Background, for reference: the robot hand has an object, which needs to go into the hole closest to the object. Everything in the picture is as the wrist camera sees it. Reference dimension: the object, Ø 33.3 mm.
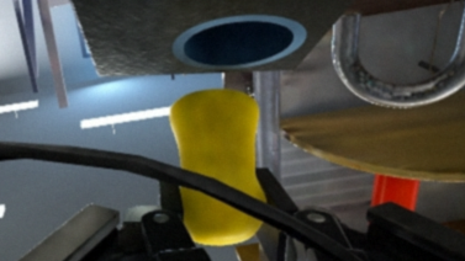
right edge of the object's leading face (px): [257, 102]
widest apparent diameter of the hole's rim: 110 px
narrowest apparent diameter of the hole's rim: 43 px
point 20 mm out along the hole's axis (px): [240, 105]
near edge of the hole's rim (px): [237, 21]
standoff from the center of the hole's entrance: 11.4 mm
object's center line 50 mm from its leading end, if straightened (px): [220, 240]
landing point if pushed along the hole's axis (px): [210, 78]
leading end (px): [212, 106]
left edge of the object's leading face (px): [169, 110]
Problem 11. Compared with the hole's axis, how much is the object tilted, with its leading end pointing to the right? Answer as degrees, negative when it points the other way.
-1.0
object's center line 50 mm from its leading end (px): [221, 239]
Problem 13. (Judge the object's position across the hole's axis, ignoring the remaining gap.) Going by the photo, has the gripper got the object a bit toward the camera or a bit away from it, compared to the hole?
A bit away from the camera, 29.2 mm.
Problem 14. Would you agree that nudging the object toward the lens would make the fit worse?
No
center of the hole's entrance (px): [236, 45]
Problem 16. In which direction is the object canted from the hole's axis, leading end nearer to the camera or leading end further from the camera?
further
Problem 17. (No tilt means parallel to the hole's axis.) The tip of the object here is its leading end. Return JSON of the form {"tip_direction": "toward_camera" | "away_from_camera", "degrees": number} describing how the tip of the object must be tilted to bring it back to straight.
{"tip_direction": "toward_camera", "degrees": 9.2}
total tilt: 9.2°
